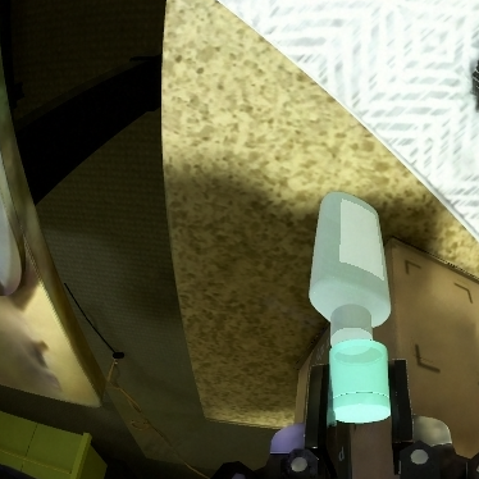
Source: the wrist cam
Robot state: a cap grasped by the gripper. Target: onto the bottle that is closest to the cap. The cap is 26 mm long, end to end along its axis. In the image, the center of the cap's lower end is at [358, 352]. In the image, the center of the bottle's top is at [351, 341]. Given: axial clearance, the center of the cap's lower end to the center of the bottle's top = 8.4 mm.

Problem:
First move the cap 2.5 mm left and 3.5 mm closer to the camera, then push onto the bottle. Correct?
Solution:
Not yet. That move goes the wrong way. Swing the cap's rear end 13° closer to the camera, pivoting on its leading end. Shift the cap 2.5 mm left and 3.5 mm farther from the camera. Then slide it straight on.
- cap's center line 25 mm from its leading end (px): [361, 413]
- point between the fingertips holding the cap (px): [359, 379]
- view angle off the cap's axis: 64°
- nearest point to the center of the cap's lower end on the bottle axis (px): [352, 357]
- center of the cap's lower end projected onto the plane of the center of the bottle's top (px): [357, 335]
